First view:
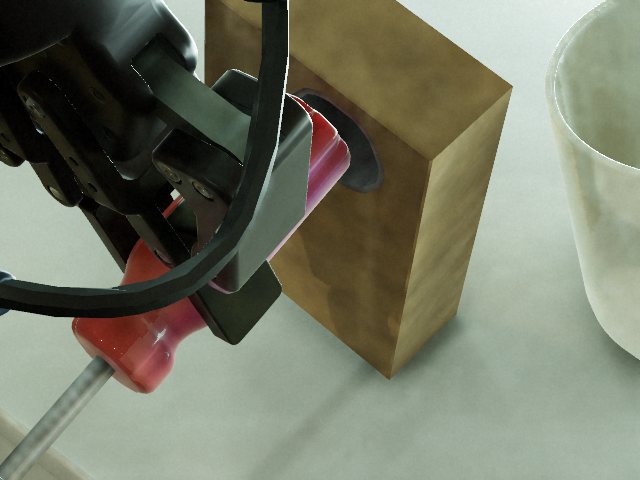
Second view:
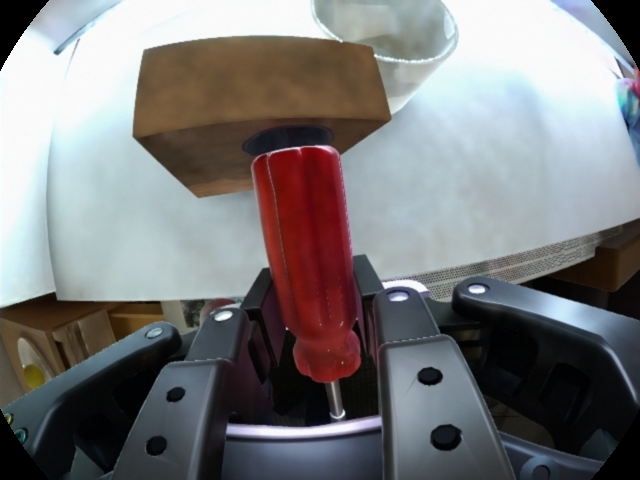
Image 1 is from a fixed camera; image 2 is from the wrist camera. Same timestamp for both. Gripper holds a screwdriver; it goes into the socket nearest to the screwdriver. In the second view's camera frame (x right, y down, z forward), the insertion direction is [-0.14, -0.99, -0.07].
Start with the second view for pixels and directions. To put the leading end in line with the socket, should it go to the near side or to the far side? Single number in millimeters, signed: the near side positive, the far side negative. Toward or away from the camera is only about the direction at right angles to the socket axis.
-14
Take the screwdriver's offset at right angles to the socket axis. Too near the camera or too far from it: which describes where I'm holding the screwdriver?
Too near the camera.
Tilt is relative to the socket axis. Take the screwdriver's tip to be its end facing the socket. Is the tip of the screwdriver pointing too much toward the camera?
Yes
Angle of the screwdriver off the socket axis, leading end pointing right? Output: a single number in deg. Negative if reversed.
-0.7
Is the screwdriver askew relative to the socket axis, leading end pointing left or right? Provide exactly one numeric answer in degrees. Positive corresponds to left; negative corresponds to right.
+0.7
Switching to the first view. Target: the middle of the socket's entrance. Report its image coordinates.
[335, 141]
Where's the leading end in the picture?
[314, 124]
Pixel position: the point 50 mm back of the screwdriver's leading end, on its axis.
[197, 257]
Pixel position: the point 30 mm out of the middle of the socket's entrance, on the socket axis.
[262, 205]
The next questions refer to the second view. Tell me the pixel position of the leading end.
[293, 150]
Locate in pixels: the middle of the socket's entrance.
[288, 143]
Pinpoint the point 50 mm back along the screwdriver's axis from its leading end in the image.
[315, 289]
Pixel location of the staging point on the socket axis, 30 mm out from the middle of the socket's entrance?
[298, 218]
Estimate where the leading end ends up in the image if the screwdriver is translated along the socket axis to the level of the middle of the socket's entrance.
[291, 129]
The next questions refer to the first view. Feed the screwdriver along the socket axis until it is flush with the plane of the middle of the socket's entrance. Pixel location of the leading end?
[333, 108]
